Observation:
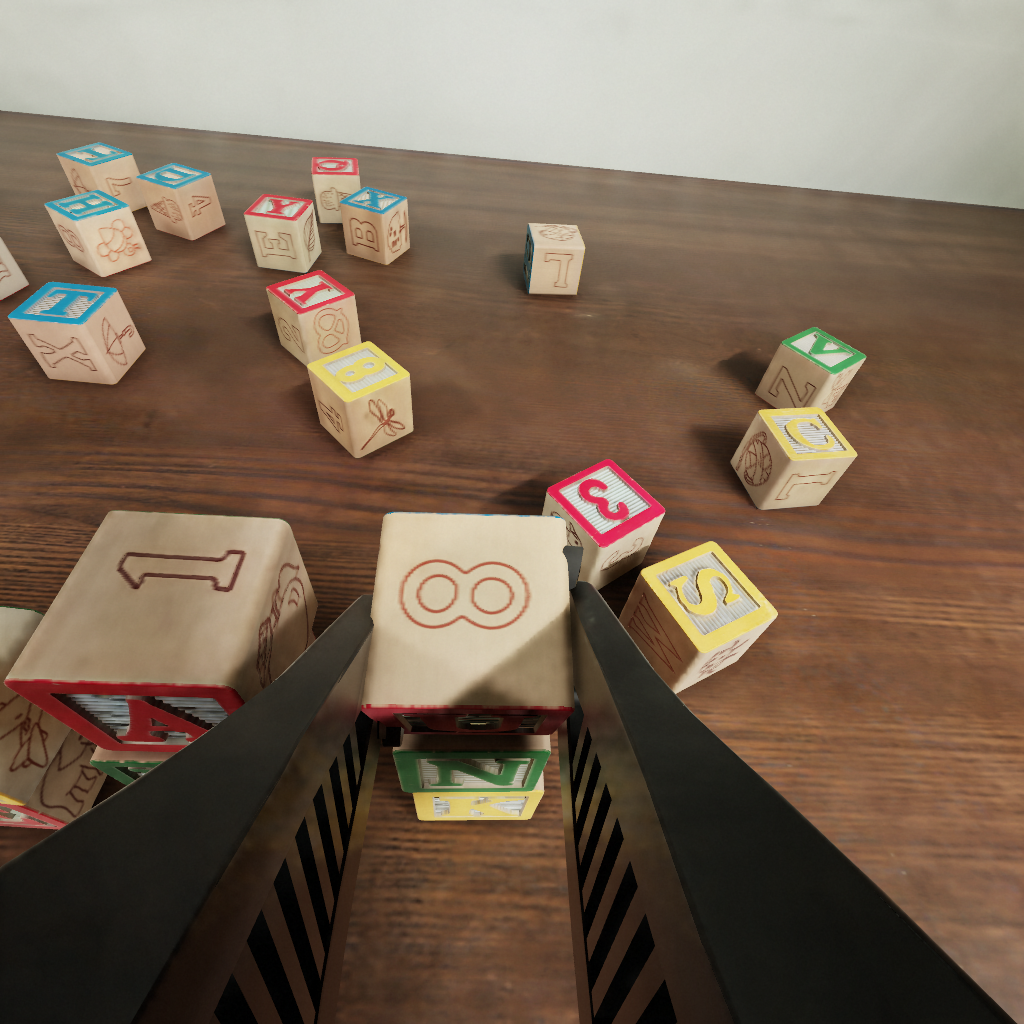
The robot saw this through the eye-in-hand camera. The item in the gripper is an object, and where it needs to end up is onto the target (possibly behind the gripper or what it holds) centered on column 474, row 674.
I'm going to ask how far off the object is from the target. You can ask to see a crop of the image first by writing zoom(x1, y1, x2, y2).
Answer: zoom(280, 510, 610, 840)
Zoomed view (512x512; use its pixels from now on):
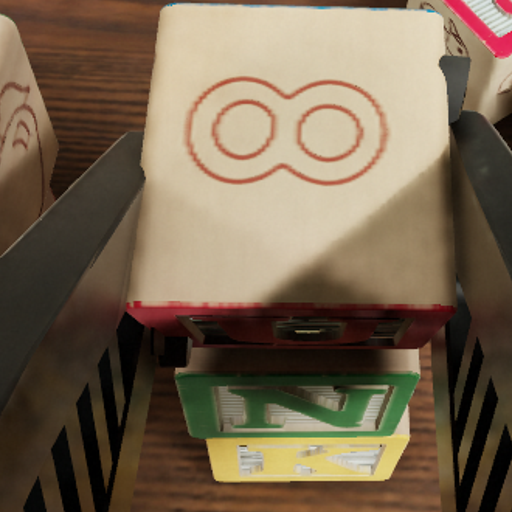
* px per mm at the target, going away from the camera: 7.4
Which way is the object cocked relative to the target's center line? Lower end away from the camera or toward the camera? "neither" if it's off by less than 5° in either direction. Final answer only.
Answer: away
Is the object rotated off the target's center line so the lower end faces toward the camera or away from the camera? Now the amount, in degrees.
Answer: away, 12°
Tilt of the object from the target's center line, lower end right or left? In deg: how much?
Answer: right, 2°
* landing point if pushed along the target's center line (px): [299, 241]
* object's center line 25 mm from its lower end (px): [297, 158]
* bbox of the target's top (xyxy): [173, 149, 421, 377]
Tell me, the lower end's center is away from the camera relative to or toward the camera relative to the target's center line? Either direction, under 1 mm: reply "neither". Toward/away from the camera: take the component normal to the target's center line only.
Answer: away
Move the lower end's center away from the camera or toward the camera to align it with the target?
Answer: toward
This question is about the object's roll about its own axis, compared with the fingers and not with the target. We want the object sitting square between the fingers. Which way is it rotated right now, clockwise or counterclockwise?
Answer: Right now it's rotated clockwise, by 2°.
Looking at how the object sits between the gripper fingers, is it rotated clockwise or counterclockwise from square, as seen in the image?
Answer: Clockwise
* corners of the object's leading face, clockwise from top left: [194, 106], [414, 111], [421, 350], [169, 347]
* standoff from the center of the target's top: 6 mm
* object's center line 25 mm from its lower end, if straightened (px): [308, 112]
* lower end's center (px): [300, 221]
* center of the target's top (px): [301, 254]
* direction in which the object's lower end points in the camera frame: [-0.05, 0.47, 0.88]
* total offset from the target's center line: 2 mm
